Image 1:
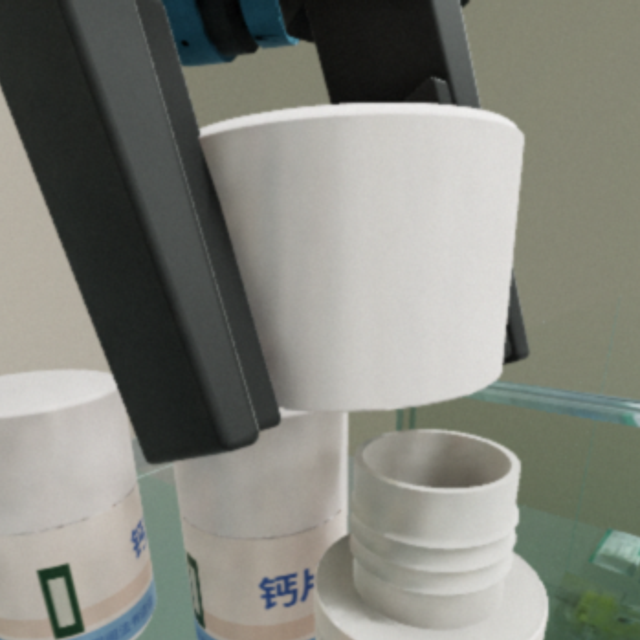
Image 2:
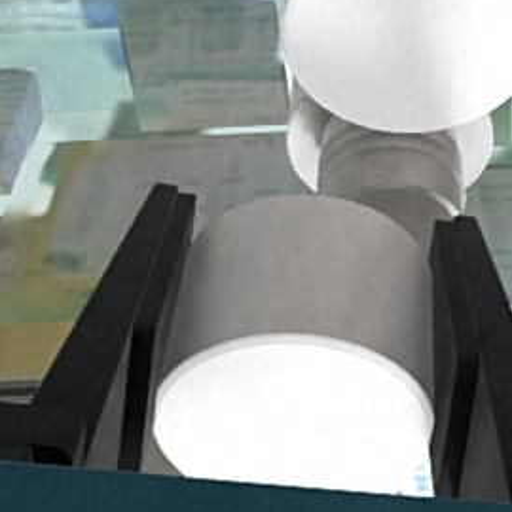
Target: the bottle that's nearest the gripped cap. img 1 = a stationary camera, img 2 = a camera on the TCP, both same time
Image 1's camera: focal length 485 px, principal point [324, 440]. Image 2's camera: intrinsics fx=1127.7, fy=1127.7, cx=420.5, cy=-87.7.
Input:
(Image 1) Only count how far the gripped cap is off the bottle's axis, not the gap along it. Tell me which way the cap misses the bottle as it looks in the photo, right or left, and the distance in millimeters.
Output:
Left, 13.4 millimeters
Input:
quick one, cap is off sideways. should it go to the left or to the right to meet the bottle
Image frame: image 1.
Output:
to the right
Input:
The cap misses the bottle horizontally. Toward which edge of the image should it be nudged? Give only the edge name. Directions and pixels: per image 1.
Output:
right
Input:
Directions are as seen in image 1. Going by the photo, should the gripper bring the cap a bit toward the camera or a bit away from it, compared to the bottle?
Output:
A bit away from the camera, 7.6 mm.
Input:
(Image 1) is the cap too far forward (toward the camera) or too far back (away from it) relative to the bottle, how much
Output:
too far forward, 7.6 mm
